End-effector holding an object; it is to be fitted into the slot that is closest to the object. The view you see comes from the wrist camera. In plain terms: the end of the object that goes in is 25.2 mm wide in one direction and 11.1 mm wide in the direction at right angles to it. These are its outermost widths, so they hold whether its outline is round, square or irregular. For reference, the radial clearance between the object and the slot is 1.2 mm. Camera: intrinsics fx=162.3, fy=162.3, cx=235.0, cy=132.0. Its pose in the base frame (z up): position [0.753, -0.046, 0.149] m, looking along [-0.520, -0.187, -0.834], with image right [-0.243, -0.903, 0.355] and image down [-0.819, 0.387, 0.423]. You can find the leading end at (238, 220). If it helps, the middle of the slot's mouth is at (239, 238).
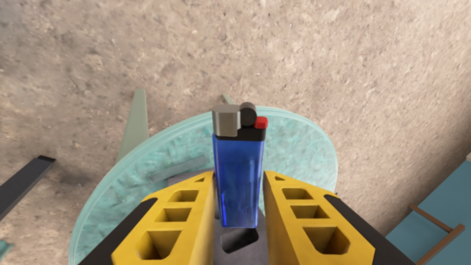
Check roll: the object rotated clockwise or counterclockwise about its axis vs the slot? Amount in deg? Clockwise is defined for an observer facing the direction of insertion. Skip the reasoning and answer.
Clockwise, 25°
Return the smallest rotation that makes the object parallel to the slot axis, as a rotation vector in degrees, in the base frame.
[0, 1, -1]
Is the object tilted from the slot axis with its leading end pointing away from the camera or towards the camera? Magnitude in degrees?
Away, 2°
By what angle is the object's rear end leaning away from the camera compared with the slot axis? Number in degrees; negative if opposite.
-2
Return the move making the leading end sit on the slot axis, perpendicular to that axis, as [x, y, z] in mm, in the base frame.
[-0.2, -0.8, 0.9]
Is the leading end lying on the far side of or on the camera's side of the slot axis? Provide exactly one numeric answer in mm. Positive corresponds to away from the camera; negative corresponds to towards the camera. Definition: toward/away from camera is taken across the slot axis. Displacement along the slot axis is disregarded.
0.5
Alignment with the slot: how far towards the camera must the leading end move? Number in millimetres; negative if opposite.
0.5
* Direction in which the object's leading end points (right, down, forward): [0.00, 0.88, 0.47]
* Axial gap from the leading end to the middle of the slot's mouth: 18.8 mm
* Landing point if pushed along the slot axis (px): (238, 237)
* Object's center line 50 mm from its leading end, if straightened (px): (240, 159)
